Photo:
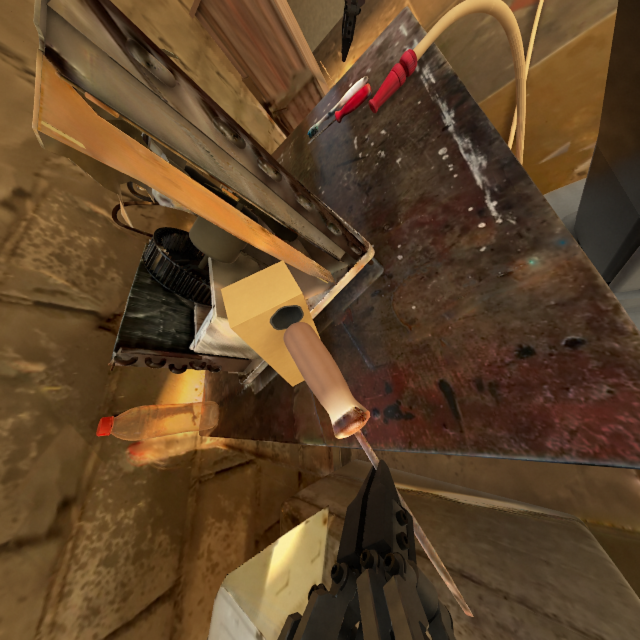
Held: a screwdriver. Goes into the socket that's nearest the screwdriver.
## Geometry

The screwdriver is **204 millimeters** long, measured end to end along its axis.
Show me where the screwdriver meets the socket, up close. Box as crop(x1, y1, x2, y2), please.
crop(210, 280, 390, 460)
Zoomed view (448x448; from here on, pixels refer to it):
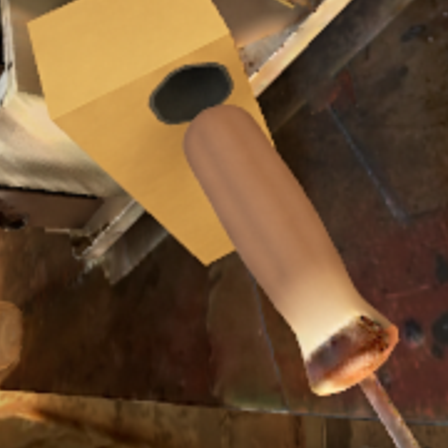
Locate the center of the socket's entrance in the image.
[192, 94]
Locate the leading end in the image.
[209, 120]
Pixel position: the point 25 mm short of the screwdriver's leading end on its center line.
[239, 170]
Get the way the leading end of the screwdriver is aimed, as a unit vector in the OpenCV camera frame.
[-0.52, -0.72, 0.47]
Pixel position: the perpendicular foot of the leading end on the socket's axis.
[206, 123]
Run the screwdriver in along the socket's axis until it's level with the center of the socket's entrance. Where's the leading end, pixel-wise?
[195, 92]
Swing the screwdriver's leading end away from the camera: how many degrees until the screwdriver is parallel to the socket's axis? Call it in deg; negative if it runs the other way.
6
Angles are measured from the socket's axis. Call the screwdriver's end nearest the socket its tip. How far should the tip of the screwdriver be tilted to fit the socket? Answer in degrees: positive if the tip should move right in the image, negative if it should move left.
+5°
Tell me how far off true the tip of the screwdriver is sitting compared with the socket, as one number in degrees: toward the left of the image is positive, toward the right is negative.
5°
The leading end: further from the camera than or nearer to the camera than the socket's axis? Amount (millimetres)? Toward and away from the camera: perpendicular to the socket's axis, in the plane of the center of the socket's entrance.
0.7 mm nearer
